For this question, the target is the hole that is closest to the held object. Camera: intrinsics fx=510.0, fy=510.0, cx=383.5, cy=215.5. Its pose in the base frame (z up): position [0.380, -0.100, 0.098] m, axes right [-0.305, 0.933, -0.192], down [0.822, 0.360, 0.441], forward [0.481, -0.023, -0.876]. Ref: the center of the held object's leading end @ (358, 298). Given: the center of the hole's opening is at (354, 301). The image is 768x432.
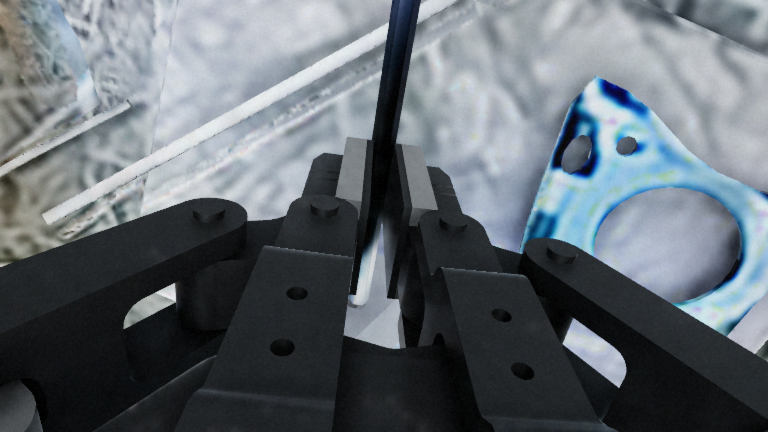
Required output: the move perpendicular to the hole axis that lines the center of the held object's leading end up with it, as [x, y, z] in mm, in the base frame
[0.0, -0.8, -5.2]
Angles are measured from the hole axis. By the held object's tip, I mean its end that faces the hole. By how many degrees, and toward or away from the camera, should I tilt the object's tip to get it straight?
4.9 degrees, toward the camera.
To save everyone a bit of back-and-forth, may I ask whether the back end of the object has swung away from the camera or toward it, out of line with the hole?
Toward
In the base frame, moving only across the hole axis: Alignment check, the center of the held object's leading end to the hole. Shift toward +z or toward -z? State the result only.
-z
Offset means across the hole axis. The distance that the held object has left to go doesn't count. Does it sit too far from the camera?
No.
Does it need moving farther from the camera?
Yes.
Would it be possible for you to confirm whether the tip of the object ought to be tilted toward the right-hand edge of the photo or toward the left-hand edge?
It ought to be tilted toward the left-hand edge.
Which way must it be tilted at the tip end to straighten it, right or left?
left
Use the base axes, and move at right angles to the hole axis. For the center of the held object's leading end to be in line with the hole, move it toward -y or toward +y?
-y
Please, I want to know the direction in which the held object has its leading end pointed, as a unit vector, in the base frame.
[0.99, 0.15, -0.09]
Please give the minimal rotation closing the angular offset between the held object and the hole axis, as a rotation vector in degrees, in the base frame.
[0, -5, -9]
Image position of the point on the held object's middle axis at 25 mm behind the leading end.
(369, 232)
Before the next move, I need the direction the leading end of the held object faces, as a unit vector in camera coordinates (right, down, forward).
[-0.15, 0.83, 0.55]
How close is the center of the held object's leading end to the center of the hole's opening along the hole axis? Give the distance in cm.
0.56 cm
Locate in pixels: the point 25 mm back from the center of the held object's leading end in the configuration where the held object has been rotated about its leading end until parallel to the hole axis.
(383, 232)
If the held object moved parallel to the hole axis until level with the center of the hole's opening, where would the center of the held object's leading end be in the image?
(353, 312)
